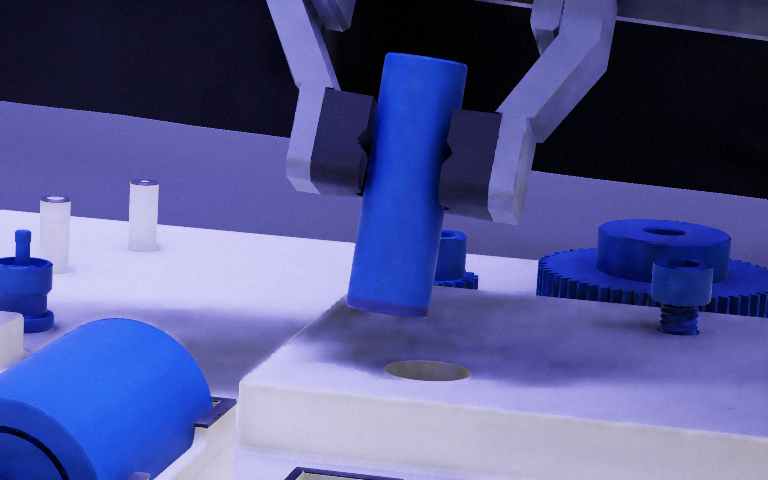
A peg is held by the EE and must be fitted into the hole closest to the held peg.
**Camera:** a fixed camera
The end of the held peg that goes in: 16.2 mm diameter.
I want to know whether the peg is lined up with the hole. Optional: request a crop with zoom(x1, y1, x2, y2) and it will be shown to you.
zoom(120, 50, 550, 480)
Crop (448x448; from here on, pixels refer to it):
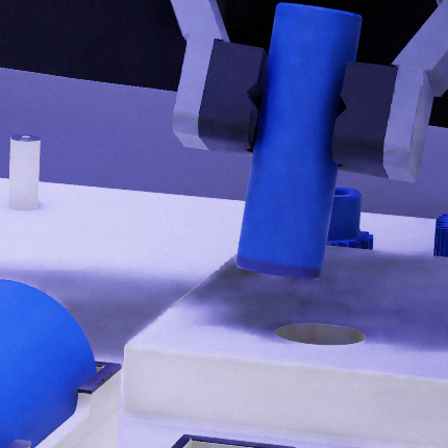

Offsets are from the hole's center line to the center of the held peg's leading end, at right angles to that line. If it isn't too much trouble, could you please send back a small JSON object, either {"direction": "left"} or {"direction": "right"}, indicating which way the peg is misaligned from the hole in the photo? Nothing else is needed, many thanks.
{"direction": "left"}

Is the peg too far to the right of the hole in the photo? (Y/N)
N

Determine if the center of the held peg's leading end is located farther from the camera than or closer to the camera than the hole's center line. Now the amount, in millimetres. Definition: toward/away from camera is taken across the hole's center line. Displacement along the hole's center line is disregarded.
closer, 1.2 mm

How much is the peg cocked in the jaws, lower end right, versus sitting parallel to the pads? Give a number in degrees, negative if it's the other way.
0

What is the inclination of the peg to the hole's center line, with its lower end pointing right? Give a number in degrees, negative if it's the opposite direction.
-5

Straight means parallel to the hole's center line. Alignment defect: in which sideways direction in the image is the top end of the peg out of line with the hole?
Right

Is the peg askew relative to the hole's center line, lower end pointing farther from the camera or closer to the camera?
closer

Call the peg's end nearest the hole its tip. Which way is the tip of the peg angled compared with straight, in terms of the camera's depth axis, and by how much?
Toward the camera, 9°

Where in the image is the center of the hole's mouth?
[320, 333]

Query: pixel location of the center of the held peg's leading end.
[277, 273]

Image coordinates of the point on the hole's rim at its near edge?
[320, 344]

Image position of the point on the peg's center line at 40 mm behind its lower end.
[310, 61]

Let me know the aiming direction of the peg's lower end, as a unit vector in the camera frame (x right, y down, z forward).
[-0.15, 0.99, 0.03]

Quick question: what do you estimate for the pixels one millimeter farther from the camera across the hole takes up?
1.3

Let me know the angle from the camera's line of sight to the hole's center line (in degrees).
76 degrees

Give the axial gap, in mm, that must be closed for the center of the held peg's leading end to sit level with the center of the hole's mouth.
11.3 mm

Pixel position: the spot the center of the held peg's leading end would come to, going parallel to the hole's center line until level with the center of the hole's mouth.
[274, 332]

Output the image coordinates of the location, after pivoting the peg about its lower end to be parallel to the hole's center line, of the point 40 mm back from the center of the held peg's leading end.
[289, 60]

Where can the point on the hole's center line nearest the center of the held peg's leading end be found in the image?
[324, 275]
